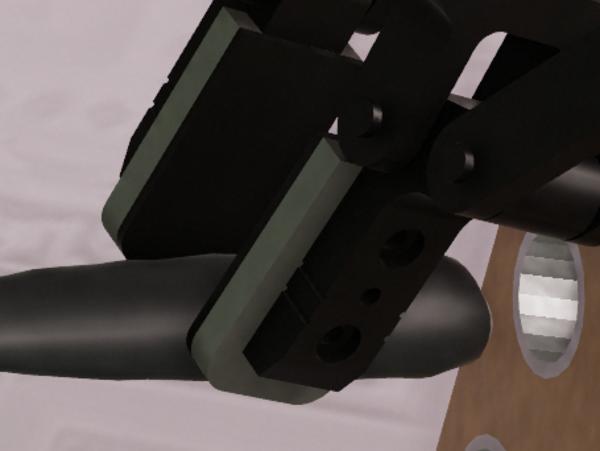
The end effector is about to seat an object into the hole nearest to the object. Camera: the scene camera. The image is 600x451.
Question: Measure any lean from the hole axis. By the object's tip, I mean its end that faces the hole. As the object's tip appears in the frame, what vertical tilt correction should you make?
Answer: Tip tilted down
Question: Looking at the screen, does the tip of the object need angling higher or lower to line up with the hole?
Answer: Lower
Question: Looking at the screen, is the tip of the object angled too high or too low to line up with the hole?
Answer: Too high
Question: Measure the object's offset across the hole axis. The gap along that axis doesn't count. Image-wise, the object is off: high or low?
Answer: Low
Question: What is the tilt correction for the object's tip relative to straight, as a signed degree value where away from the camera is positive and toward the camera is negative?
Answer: -11°
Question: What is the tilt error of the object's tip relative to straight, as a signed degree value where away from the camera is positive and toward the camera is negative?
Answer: +11°
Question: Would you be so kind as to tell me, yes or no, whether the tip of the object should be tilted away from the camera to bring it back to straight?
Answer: No
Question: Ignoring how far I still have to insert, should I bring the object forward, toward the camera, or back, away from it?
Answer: I should bring it back.
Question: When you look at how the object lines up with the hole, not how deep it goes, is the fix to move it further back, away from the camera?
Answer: Yes
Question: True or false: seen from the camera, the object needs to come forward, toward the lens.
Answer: False
